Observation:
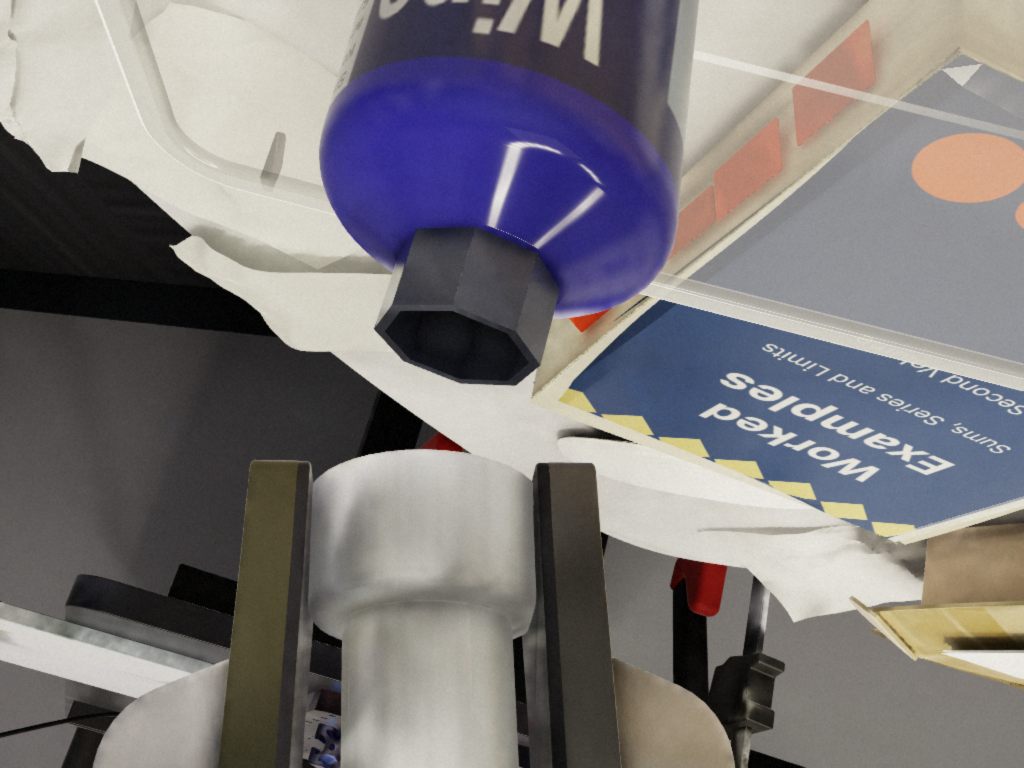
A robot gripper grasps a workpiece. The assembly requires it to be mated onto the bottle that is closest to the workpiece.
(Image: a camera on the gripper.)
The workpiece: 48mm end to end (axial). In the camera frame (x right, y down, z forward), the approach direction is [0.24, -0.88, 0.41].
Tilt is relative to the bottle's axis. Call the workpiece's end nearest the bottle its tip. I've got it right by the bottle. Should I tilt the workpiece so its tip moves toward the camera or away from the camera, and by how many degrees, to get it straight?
Tip toward the camera, 8°

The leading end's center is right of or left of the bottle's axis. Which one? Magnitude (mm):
1.6 mm right

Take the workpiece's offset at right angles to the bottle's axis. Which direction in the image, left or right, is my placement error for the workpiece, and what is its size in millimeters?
Right, 1.6 mm

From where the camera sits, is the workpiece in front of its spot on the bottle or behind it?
in front

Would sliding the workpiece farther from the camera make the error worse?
No

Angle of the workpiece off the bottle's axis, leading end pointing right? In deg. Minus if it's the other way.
-14

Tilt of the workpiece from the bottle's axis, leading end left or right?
Left

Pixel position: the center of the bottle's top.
(456,347)

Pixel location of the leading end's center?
(424,499)

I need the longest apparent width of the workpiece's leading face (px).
230

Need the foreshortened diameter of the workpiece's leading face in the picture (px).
94

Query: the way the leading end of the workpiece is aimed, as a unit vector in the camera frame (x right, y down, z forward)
[-0.02, -0.87, 0.50]

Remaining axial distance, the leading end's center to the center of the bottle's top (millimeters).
22.4 mm

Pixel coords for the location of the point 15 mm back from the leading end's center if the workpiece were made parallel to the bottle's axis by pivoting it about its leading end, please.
(389,618)

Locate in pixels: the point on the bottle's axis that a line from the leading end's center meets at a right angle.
(409,503)

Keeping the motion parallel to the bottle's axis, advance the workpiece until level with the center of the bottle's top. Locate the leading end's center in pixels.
(471,339)

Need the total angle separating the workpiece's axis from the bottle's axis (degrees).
16
